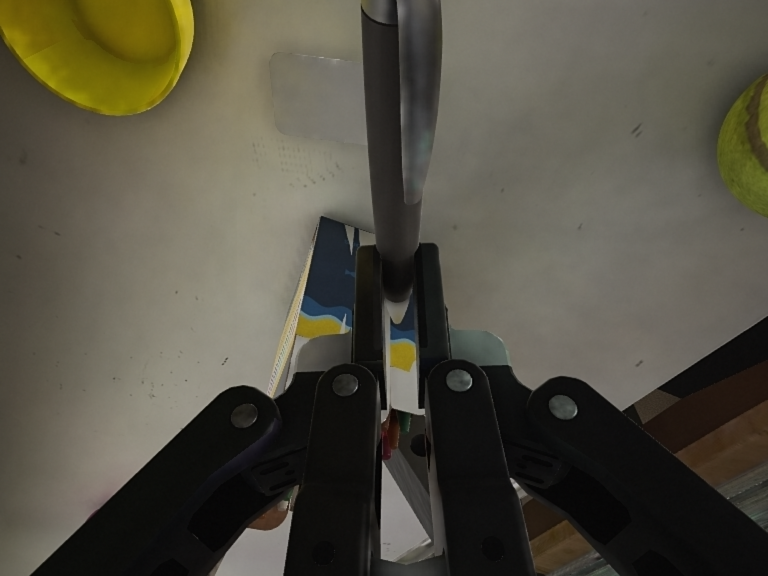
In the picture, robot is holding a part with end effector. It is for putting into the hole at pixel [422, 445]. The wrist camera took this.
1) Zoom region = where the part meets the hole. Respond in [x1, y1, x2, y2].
[160, 126, 610, 576]
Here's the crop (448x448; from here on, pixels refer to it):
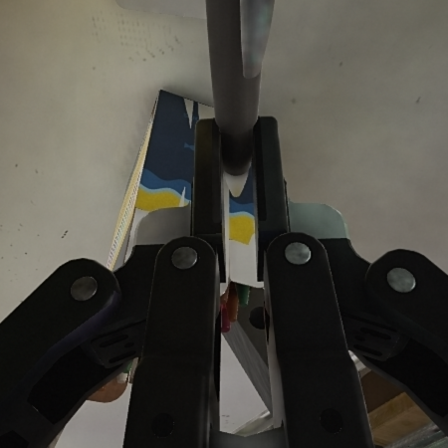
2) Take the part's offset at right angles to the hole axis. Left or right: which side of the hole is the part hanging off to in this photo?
left
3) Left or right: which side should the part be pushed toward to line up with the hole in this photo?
right
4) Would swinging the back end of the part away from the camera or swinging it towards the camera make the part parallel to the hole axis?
away
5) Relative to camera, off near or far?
Near
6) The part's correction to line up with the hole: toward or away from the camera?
Away
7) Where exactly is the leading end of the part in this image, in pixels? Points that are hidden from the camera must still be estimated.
(236, 193)
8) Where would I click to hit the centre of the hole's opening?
(261, 317)
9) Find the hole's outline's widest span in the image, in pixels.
25 px
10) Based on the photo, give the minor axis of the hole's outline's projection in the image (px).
22 px
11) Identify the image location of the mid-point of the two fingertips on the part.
(236, 141)
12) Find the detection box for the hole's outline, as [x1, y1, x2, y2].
[248, 306, 273, 329]
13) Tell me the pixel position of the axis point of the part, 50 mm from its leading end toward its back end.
(234, 120)
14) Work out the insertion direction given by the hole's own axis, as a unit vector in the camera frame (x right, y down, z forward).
[0.02, 0.76, 0.65]
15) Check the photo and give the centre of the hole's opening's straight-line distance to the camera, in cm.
25.1 cm
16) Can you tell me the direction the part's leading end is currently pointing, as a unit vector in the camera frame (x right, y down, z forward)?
[0.03, 0.43, 0.90]
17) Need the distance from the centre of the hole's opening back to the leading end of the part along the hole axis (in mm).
97.1 mm
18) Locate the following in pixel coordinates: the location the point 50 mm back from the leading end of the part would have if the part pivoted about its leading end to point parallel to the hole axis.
(236, 67)
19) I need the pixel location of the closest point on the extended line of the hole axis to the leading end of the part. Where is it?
(271, 174)
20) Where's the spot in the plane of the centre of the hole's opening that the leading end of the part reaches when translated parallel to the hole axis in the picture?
(235, 335)
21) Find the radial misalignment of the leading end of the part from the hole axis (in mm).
16.1 mm
